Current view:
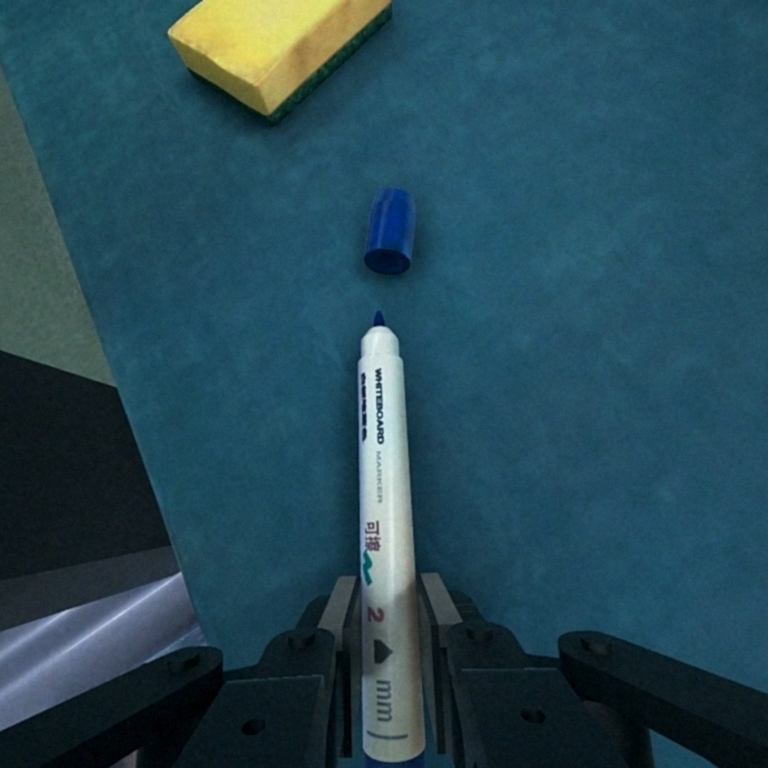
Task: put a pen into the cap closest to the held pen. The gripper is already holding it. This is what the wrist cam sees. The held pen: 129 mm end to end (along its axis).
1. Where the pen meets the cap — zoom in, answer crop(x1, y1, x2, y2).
crop(260, 170, 500, 410)
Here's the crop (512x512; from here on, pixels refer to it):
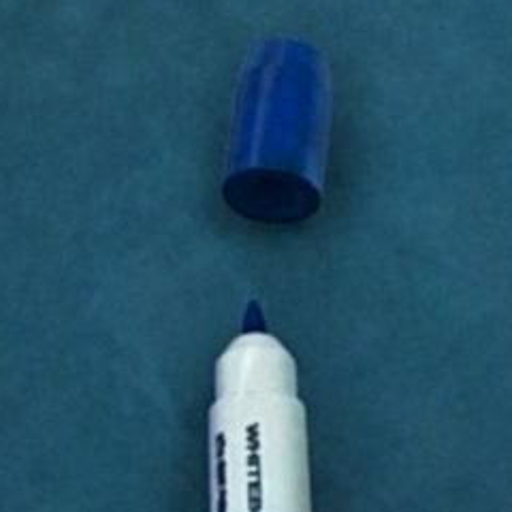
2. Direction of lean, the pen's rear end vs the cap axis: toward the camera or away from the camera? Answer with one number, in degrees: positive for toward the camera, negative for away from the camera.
8
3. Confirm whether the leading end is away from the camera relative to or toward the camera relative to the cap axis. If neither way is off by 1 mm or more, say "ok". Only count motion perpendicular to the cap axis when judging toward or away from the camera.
toward
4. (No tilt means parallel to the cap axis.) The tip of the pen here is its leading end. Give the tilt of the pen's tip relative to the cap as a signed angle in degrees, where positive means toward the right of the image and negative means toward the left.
-8°
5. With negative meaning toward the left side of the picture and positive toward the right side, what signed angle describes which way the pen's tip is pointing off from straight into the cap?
-8°
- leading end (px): (253,304)
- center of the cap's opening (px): (271,198)
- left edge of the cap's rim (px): (234,193)
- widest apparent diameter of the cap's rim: 73 px
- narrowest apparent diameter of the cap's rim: 40 px
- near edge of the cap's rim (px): (273,177)
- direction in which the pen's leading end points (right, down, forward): [-0.04, -0.93, 0.36]
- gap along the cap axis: 26 mm
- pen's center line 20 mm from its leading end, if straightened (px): (239,414)
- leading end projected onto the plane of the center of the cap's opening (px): (269,173)
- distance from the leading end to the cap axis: 8 mm
